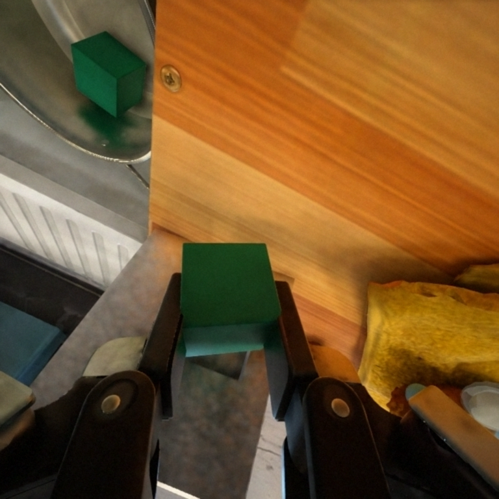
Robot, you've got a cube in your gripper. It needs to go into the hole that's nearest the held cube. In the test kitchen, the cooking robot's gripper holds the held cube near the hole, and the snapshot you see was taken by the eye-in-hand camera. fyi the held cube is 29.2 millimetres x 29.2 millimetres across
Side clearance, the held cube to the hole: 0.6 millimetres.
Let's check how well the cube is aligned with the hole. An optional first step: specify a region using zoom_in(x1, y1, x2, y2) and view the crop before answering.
zoom_in(130, 250, 300, 420)
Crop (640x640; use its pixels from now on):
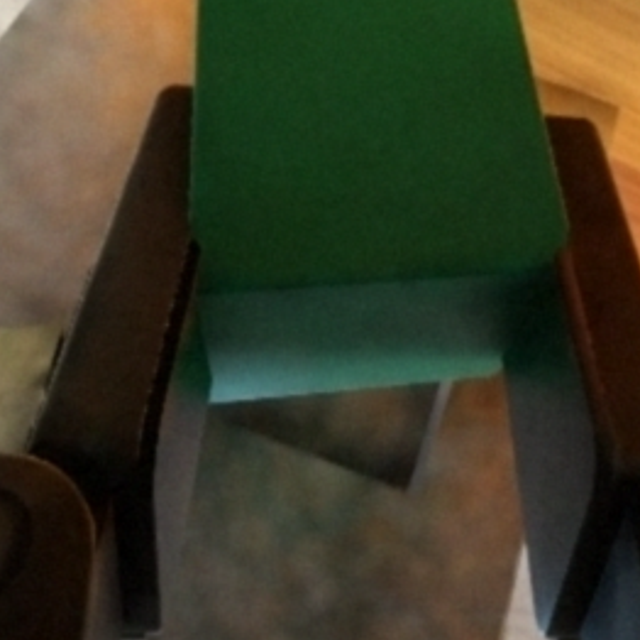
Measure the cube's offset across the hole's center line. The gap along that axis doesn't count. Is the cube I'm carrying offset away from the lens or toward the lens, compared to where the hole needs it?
It's offset away from the lens.
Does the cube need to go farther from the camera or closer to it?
Closer to the camera, by 2.4 mm.
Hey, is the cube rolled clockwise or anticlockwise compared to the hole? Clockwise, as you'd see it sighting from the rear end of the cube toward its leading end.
Anticlockwise
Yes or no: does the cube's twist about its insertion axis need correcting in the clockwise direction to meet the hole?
Yes
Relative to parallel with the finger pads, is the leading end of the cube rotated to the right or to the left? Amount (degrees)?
Left, 2 degrees
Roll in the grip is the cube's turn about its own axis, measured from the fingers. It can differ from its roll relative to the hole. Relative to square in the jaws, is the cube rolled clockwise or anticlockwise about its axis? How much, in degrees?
Anticlockwise, 8 degrees
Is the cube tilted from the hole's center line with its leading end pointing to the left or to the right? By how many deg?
Left, 1 degree
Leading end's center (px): (343, 248)
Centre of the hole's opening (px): (336, 309)
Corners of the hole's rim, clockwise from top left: (269, 155), (494, 238), (418, 497), (151, 393)
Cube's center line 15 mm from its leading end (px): (357, 184)
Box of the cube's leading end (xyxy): [199, 124, 497, 405]
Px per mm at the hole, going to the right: 8.6
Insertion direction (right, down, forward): [-0.17, 0.60, 0.78]
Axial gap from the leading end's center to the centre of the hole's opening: 12.3 mm
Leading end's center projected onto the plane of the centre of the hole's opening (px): (335, 288)
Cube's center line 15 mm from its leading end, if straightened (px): (355, 185)
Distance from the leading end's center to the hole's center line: 2.5 mm
